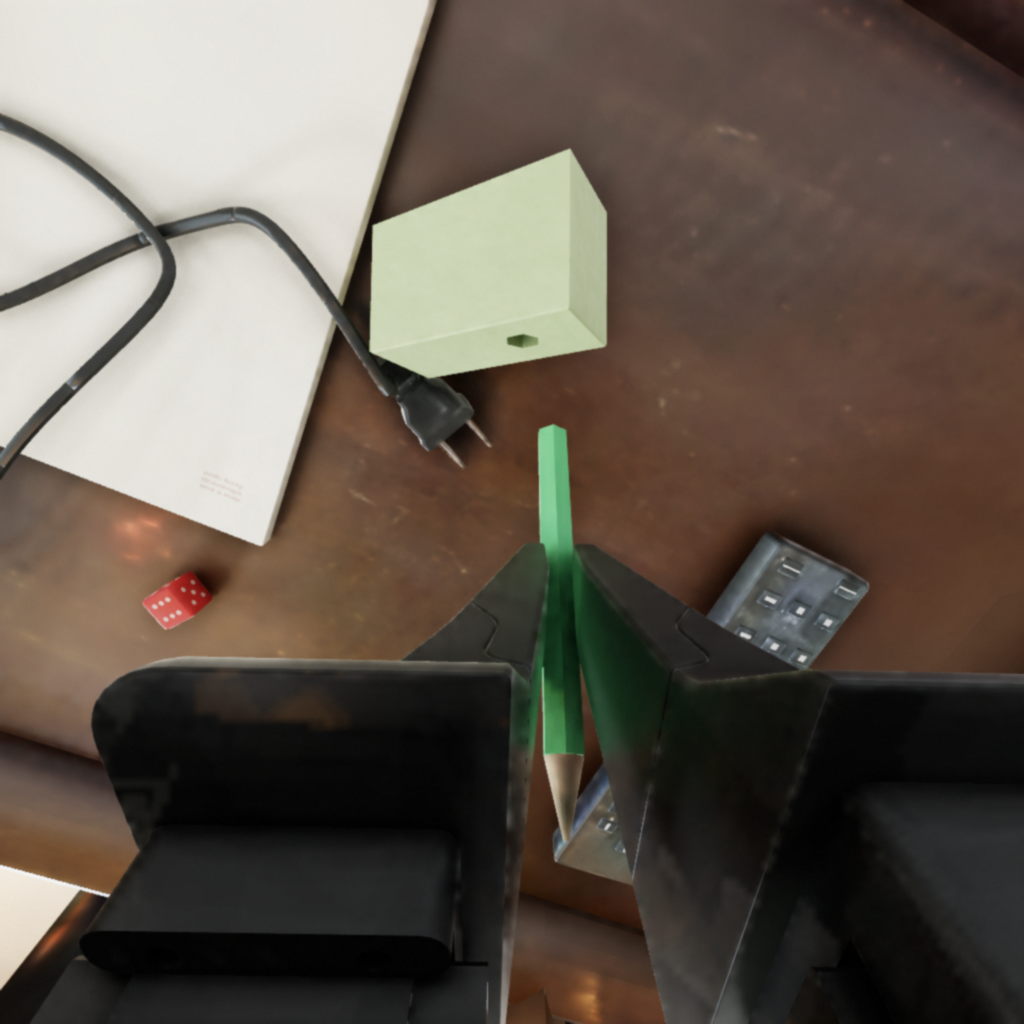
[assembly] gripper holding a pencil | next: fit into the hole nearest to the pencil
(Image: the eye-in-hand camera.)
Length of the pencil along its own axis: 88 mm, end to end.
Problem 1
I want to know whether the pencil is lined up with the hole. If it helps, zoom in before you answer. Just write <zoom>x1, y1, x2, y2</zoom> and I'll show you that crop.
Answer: <zoom>430, 290, 720, 580</zoom>
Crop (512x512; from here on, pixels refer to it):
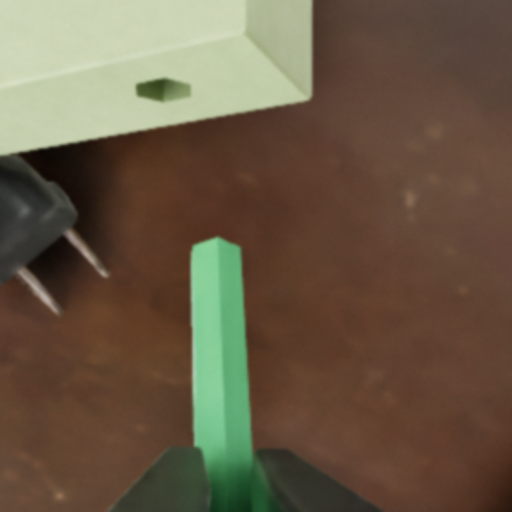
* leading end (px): [215, 254]
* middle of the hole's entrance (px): [163, 90]
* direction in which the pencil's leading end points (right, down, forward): [0.02, -0.83, 0.55]
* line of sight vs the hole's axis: 68.5°
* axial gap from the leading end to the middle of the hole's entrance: 20.8 mm
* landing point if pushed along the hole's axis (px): [216, 115]
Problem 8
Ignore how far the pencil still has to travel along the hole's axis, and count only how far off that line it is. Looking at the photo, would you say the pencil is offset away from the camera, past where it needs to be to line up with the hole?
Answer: Yes
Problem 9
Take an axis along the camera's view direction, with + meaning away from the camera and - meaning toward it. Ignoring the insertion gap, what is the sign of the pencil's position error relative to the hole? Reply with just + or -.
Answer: +
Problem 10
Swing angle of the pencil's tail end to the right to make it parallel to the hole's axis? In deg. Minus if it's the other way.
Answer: -1.1
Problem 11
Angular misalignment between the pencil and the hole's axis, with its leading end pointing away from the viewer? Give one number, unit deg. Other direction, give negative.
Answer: 30.7
